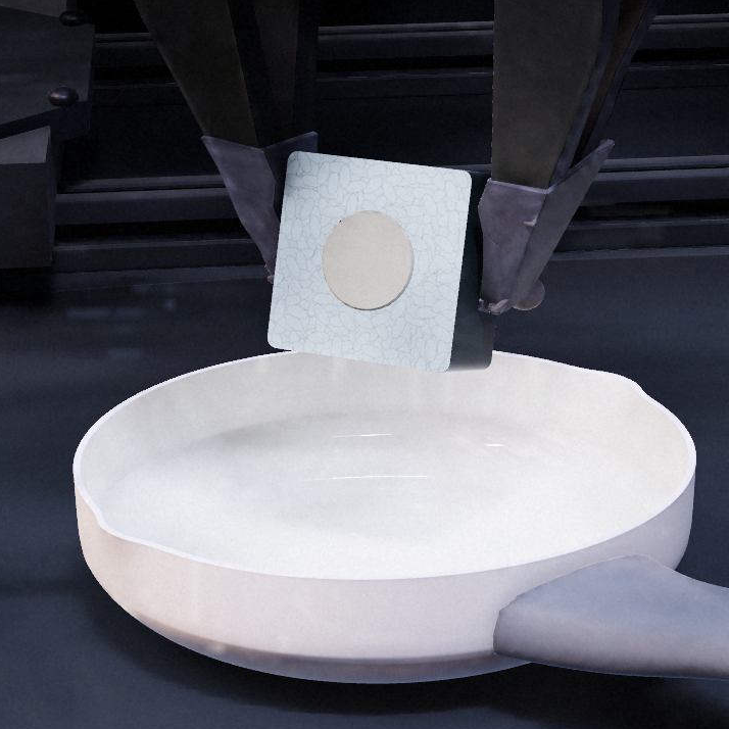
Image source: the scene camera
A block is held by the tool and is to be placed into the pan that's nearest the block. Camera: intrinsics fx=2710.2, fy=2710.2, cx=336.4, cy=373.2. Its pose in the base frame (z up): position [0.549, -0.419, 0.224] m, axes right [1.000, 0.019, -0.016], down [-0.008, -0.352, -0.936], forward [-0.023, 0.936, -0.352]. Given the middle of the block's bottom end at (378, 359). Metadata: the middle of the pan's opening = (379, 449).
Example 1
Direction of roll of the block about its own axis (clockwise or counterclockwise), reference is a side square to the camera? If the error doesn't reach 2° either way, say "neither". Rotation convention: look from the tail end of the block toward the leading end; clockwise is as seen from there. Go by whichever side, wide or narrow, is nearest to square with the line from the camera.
clockwise
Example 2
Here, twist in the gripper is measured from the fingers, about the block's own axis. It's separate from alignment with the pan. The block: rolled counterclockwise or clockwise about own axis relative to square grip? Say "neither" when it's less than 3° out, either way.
neither
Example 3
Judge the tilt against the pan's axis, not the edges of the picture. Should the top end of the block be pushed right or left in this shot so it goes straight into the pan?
Left.
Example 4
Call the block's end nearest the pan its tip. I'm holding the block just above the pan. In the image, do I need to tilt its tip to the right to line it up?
Yes
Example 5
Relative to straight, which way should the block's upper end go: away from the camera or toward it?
Its upper end should go toward the camera.
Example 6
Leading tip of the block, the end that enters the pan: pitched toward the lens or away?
Toward the lens
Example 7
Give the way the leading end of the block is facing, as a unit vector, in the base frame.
[-0.13, -0.28, -0.95]
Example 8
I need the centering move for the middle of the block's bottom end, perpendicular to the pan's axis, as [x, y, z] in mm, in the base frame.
[0.0, 0.2, 0.0]
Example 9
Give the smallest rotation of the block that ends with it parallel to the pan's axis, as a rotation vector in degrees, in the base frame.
[16, -7, 0]
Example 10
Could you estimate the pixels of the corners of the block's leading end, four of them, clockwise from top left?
(266, 346), (313, 345), (490, 371), (448, 374)
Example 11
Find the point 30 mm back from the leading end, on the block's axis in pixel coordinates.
(397, 199)
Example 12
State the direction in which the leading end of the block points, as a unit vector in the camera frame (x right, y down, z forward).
[-0.12, 0.99, 0.08]
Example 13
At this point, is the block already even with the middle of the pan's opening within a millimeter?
no
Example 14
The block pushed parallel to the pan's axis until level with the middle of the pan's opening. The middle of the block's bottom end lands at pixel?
(379, 450)
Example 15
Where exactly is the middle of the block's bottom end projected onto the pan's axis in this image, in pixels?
(378, 358)
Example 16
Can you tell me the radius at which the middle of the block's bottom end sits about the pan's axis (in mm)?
0 mm
